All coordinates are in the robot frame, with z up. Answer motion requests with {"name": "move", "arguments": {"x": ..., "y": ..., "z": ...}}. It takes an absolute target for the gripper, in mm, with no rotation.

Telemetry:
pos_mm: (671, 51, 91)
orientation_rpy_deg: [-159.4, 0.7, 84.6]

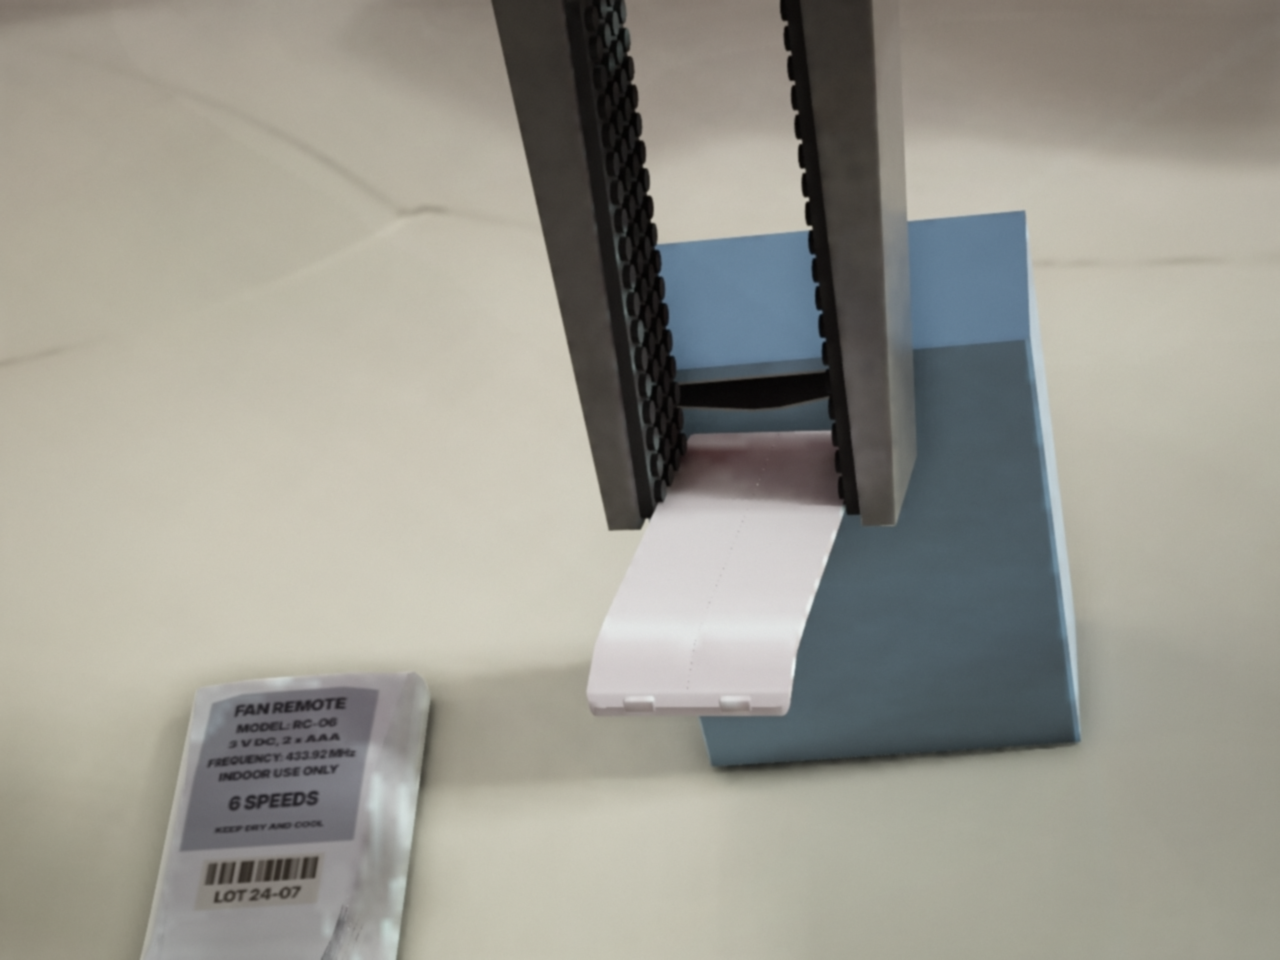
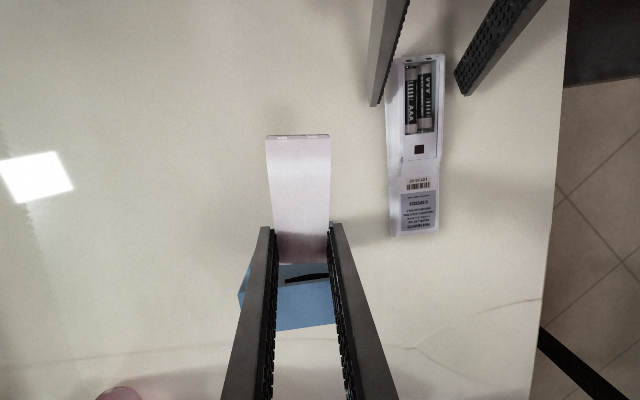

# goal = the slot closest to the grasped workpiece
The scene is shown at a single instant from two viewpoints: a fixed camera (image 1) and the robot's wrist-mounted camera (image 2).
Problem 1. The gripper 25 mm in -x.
{"name": "move", "arguments": {"x": 646, "y": 51, "z": 91}}
